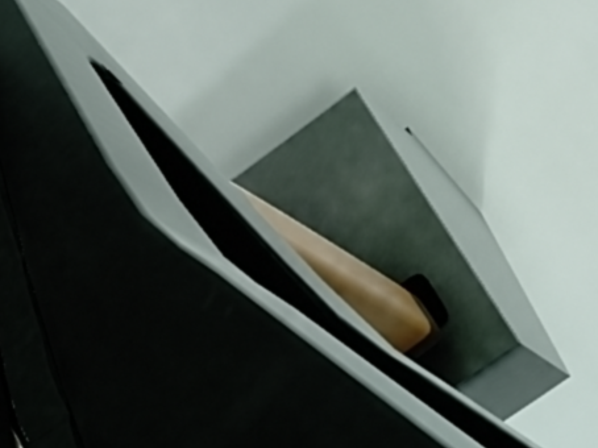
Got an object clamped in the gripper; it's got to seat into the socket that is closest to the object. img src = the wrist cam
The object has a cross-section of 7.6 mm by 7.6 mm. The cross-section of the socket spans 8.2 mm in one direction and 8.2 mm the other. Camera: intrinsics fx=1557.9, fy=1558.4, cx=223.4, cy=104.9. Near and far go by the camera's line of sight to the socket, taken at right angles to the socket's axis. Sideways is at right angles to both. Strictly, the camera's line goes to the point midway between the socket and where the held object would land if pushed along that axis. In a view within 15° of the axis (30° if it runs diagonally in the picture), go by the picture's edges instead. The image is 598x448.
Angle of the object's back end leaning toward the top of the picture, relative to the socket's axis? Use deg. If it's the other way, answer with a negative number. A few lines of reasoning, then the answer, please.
Leading end at [409, 332]
10 mm back along its center line: [382, 317]
If it were straight, that would be at [381, 316]
The difference has a component of 0.1 px toward the bottom of the picture
At about 8.02 px/mm, that's 0.1 / 8.02 = 0.0 mm
Its back end leans asin(0.0 / 10) = 0° that way
So: 0

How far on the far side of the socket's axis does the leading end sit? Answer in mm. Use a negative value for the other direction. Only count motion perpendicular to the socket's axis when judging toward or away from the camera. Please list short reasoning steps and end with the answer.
Leading end at [409, 332], socket at [411, 311]
Gap along the axis ≈ 3.5 mm
Pushed straight in, it lands at [418, 337]
Its miss has a component of 18.3 px to the near side
Scale that way ≈ 7.04 px/mm
Offset = 18.3 / 7.04 = 2.6 mm
So: -2.6

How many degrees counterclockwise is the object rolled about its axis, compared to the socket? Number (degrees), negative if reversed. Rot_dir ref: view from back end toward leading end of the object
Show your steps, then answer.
Across its leading end, its midline runs from [386, 349] to [432, 315]
Matched to the socket, that would run from [385, 348] to [432, 315]
So it's rolled about 2° counterclockwise
So: +2

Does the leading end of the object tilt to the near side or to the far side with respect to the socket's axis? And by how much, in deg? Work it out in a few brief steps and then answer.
If it were straight, the object would be seen about 23° from end-on
It's seen about 22° from end-on
Its back end leans 23 - 22 = 1° to the near side, so its leading end points to the far side
So: far side, 1°
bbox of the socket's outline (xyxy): [372, 269, 452, 354]
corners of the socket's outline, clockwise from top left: [372, 304], [421, 269], [452, 319], [402, 354]
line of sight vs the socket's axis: 23°
